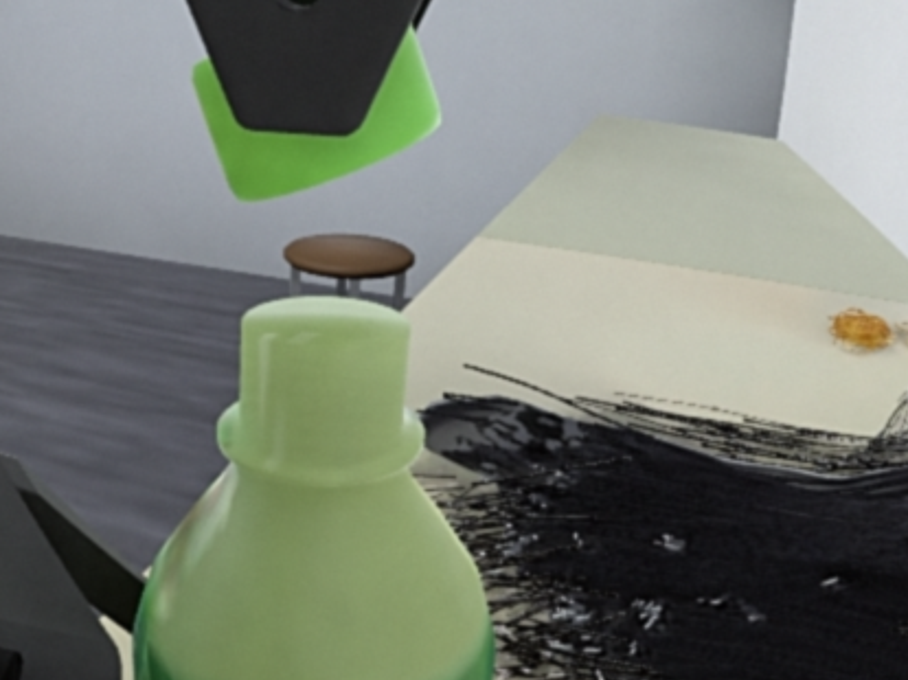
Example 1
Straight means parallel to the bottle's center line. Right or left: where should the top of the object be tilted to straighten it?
right
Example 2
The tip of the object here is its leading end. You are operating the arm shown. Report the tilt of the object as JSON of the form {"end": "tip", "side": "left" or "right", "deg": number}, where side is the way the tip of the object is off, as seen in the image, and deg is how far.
{"end": "tip", "side": "right", "deg": 24}
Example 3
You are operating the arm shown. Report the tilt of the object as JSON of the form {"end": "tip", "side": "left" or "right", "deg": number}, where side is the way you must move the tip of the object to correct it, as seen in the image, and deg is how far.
{"end": "tip", "side": "left", "deg": 24}
